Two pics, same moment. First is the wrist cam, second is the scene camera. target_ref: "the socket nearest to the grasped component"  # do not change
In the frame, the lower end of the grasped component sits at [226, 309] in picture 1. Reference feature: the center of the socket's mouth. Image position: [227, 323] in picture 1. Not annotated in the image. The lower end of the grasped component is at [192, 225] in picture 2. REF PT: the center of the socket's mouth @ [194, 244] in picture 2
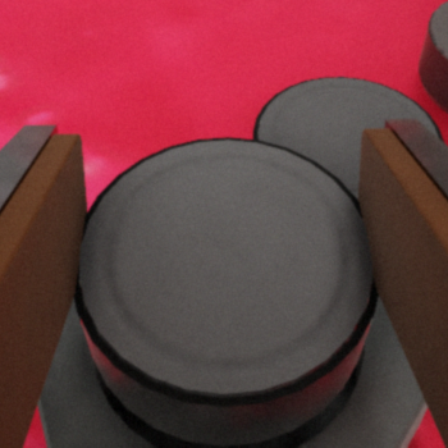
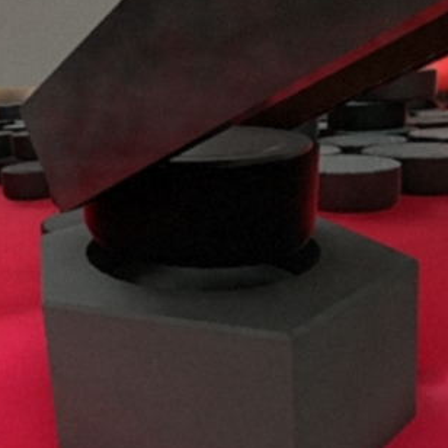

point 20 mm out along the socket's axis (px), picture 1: [228, 228]
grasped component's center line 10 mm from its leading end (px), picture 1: [226, 267]
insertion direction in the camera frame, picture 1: [0.00, 0.71, 0.71]
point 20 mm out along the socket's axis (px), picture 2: [187, 121]
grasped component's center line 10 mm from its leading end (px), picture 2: [191, 164]
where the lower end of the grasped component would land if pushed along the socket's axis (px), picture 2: [193, 244]
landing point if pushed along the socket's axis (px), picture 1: [226, 322]
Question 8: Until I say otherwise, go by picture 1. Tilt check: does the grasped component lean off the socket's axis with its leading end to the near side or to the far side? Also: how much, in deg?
far side, 3.6°
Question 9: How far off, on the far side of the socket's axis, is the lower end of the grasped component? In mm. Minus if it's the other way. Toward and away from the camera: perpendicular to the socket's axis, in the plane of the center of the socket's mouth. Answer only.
0
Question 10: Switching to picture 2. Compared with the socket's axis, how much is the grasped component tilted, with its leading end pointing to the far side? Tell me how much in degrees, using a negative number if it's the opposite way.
2.0
